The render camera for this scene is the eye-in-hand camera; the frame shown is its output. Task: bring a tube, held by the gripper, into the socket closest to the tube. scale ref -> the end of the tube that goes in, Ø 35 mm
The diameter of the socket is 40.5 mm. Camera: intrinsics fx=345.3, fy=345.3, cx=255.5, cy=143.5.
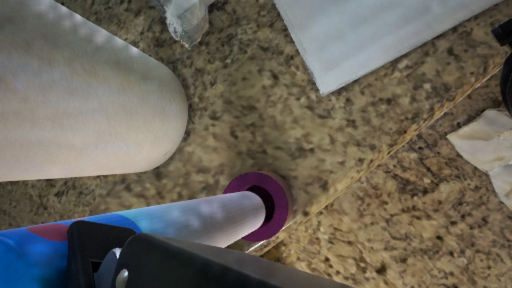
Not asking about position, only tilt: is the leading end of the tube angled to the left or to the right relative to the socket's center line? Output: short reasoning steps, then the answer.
Leading end at (246,211)
50 mm back along its center line: (225,219)
If it were straight, that would be at (229,220)
The difference has a component of 4.2 px to the left
At about 1.33 px/mm, that's 4.2 / 1.33 = 3.2 mm
Its back end leans asin(3.2 / 50) = 4° that way, so its leading end points to the right
So: right
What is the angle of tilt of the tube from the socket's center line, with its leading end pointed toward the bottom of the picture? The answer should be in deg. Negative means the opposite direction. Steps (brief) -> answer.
Leading end at (246,211)
50 mm back along its center line: (225,219)
If it were straight, that would be at (229,220)
The difference has a component of 0.8 px toward the top of the picture
At about 1.4 px/mm, that's 0.8 / 1.4 = 0.6 mm
Its back end leans asin(0.6 / 50) = 1° that way, so its leading end points toward the bottom of the picture
So: 1
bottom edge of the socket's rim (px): (253,228)
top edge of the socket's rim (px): (253,185)
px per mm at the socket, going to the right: 1.0
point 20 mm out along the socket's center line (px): (248,209)
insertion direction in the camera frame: [0.22, 0.05, 0.97]
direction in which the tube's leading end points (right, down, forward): [0.28, 0.06, 0.96]
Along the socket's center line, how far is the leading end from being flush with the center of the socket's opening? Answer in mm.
Can't tell exactly when looking along the axis: probably 0 to 31 mm. A look from the side would settle it.
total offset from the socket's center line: 0.6 mm
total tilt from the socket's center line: 4°
